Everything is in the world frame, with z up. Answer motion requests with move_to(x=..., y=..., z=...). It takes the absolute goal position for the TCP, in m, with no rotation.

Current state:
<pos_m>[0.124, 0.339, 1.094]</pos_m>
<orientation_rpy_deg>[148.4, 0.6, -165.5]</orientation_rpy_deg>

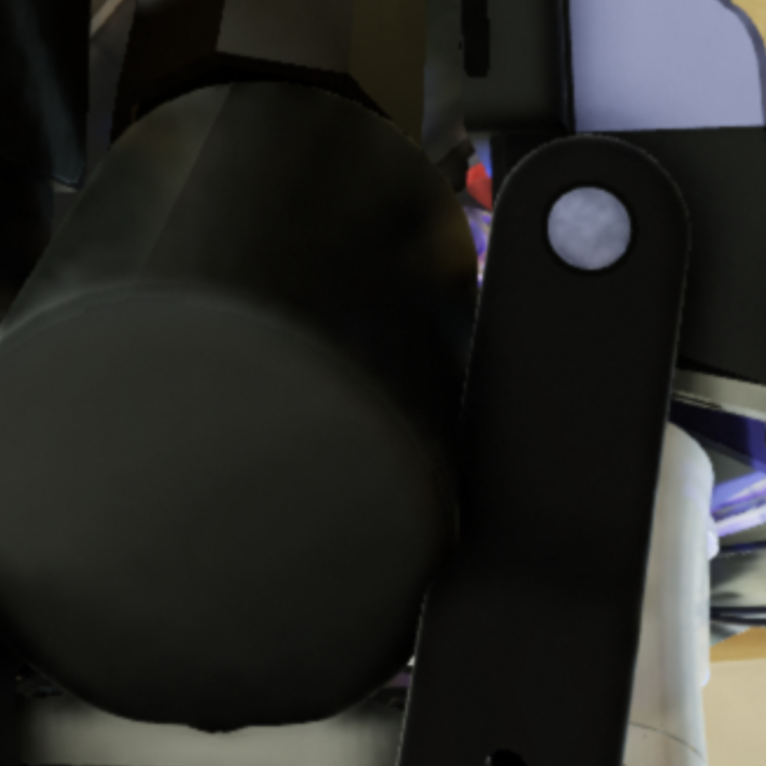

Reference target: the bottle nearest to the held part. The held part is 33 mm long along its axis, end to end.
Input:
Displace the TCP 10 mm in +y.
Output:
move_to(x=0.124, y=0.349, z=1.094)
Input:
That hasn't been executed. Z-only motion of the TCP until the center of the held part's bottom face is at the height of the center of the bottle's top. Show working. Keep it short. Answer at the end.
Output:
Now at [0.124, 0.339, 1.094]
Move by [0.000, 0.000, -0.008]
x: 0.124 + 0.000 = 0.124
y: 0.339 + 0.000 = 0.339
z: 1.094 - 0.008 = 1.086
=> move_to(x=0.124, y=0.339, z=1.086)
